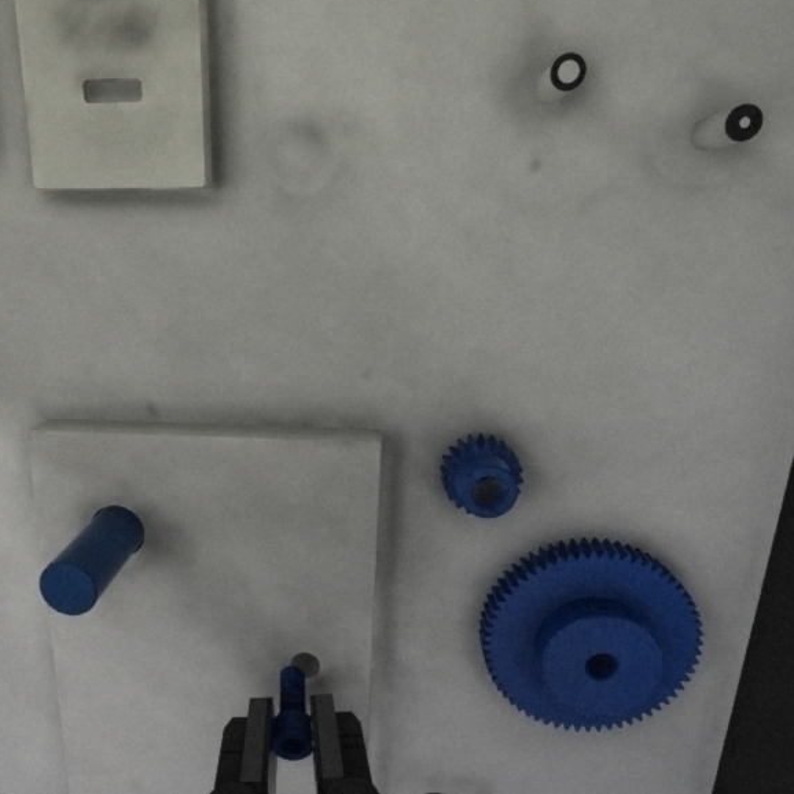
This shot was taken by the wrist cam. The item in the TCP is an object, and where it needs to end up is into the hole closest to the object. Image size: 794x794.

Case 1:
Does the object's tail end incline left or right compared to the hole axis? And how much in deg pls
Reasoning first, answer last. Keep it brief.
Leading end at (292, 674)
20 mm back along its center line: (292, 727)
If it were straight, that would be at (284, 717)
The difference has a component of 9.5 px right
At about 3.52 px/mm, that's 9.5 / 3.52 = 2.7 mm
Its tail end leans asin(2.7 / 20) = 8° that way, so its leading end points left
=> right, 8 degrees
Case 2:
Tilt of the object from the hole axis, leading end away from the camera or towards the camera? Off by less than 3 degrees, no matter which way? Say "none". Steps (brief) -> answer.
If it were straight, the object would be seen about 36° from end-on
It's seen about 46° from end-on
Its tail end leans 46 - 36 = 10° away from the camera, so its leading end points towards the camera
=> towards
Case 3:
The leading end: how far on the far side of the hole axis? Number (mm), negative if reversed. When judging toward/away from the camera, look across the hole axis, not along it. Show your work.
Leading end at (292, 674), hole at (305, 665)
Gap along the axis ≈ 1.3 mm
Pushed straight in, it lands at (292, 671)
Its miss has a component of 8.2 px away from the camera
Scale that way ≈ 2.71 px/mm
Offset = 8.2 / 2.71 = 3.0 mm
=> 3.0
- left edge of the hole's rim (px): (290, 663)
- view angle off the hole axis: 36 degrees
